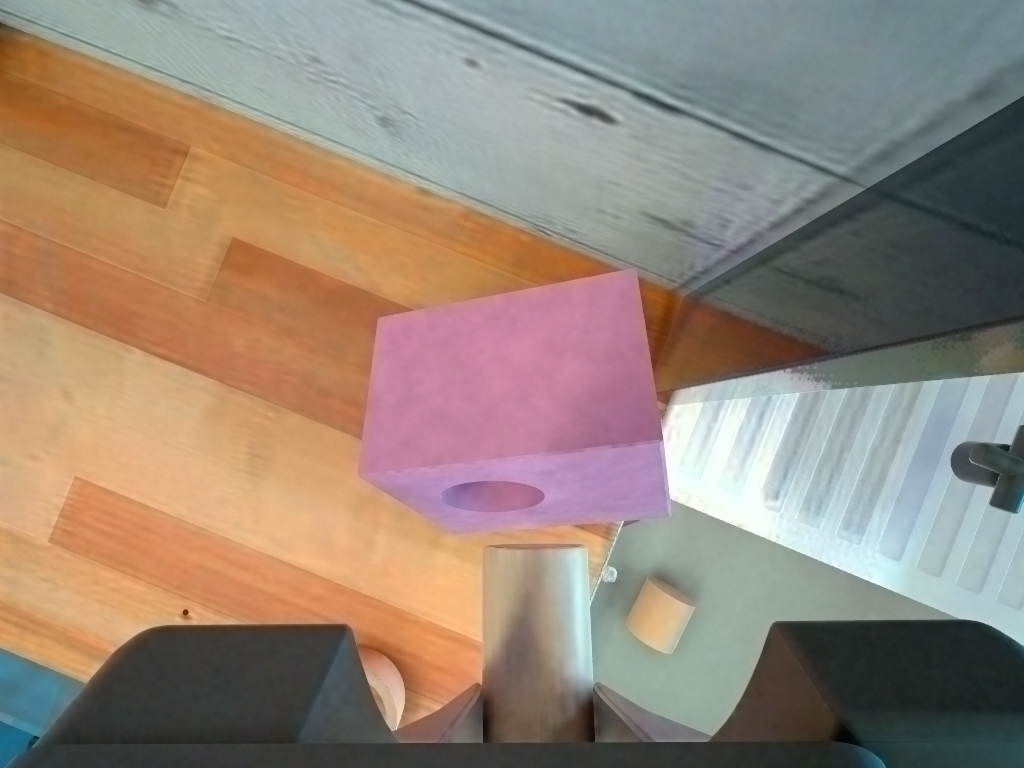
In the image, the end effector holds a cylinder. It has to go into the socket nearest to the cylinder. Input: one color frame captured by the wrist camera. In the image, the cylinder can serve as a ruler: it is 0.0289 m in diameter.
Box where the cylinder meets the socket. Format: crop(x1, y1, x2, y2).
crop(310, 358, 720, 768)
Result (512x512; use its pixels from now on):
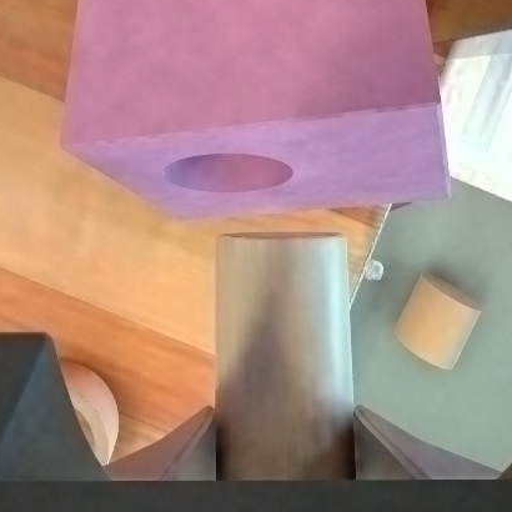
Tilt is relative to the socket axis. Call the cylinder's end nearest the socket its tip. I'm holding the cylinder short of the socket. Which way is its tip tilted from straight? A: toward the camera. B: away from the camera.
A
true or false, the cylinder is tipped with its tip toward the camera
true
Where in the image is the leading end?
x=280, y=233
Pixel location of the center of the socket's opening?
x=228, y=174
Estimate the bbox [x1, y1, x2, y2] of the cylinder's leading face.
[215, 231, 346, 236]
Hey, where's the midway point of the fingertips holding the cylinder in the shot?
x=279, y=423
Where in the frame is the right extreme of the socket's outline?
x=293, y=173
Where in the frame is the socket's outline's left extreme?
x=162, y=175
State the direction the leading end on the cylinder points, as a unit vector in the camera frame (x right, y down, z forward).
[-0.01, -0.97, 0.25]
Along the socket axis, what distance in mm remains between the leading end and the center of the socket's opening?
14 mm
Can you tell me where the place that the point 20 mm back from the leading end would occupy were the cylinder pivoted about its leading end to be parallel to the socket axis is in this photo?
x=283, y=332
